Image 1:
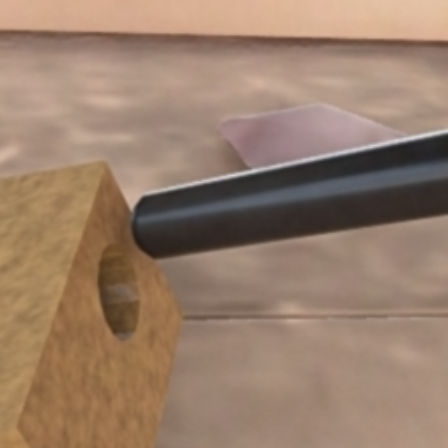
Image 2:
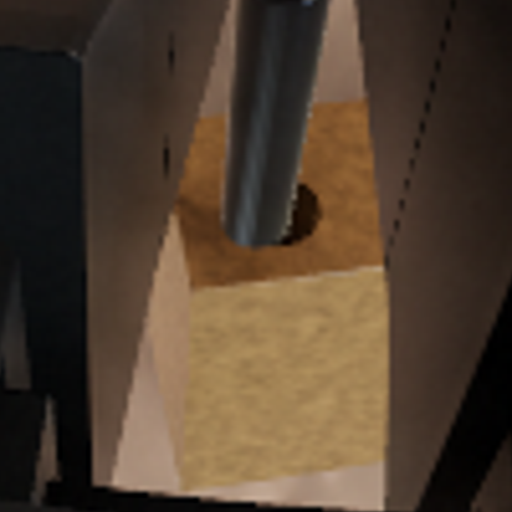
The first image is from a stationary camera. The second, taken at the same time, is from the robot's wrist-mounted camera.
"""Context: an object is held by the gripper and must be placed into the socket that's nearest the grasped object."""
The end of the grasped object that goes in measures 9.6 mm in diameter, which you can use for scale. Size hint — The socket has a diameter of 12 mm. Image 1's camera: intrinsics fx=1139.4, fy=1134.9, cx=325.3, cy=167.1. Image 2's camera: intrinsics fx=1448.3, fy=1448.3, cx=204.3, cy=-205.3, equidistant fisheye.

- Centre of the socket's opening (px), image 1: (119, 291)
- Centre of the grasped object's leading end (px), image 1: (141, 228)
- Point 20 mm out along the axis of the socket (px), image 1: (273, 268)
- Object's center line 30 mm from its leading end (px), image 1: (378, 185)
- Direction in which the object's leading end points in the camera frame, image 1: [-0.95, 0.18, 0.24]
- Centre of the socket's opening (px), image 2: (273, 210)
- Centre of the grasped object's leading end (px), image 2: (254, 228)
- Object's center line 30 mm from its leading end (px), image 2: (275, 59)
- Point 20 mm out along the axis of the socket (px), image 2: (286, 102)
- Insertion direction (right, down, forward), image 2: [-0.04, 0.83, 0.56]
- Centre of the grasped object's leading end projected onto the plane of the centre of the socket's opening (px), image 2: (251, 250)
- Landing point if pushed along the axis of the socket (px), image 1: (108, 234)
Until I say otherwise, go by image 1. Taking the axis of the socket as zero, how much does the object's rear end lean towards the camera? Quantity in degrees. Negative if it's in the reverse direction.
1
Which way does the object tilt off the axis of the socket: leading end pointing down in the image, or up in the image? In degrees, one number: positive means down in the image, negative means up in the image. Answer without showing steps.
1
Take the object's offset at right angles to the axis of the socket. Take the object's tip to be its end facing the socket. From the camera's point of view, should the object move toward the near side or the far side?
Toward the far side.
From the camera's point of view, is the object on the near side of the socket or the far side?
The near side.
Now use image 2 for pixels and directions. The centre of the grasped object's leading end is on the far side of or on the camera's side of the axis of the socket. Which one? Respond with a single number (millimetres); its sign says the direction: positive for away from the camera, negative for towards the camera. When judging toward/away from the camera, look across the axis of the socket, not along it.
-7.0
